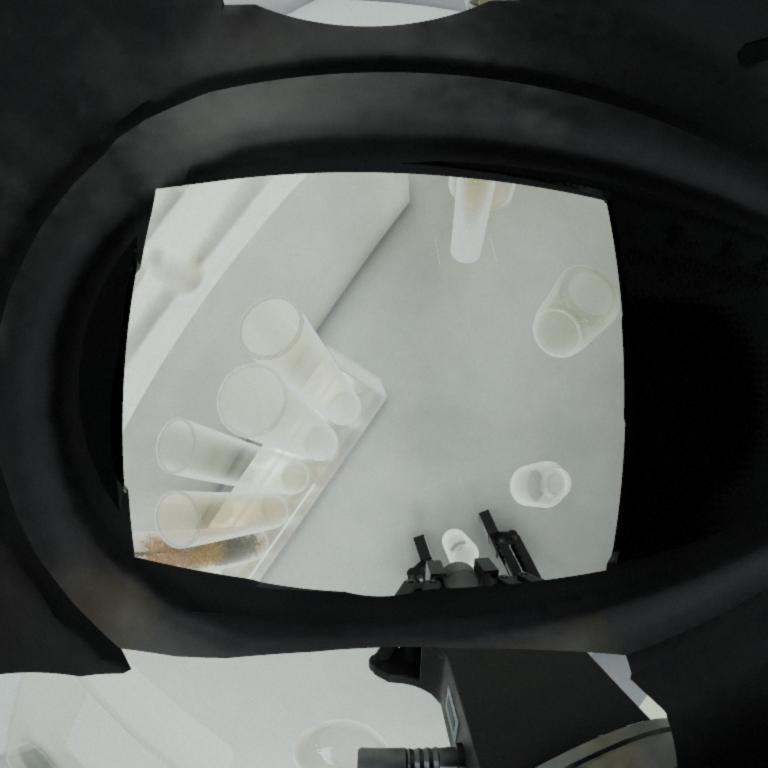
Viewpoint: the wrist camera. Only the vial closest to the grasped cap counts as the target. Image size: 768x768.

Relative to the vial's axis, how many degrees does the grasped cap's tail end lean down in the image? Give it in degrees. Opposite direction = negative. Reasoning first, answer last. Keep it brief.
Leading end at (456, 577)
10 mm back along its center line: (459, 585)
If it were straight, that would be at (457, 581)
The difference has a component of 3.9 px down in the image
At about 1.77 px/mm, that's 3.9 / 1.77 = 2.2 mm
Its tail end leans asin(2.2 / 10) = 13° that way, so its leading end points up in the image
So: 13
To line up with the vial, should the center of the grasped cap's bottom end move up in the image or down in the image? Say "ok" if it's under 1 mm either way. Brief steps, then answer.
Leading end at (456, 577), vial at (465, 558)
Gap along the axis ≈ 27.6 mm
Pushed straight on, it lands at (452, 567)
Its miss has a component of 8.6 px down in the image
Scale that way ≈ 1.53 px/mm
Offset = 8.6 / 1.53 = 5.6 mm
So: up
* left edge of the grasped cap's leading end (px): (437, 578)
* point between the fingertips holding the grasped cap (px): (457, 574)
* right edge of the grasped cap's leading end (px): (474, 575)
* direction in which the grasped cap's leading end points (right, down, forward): [-0.01, 0.05, 1.00]
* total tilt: 14 deg
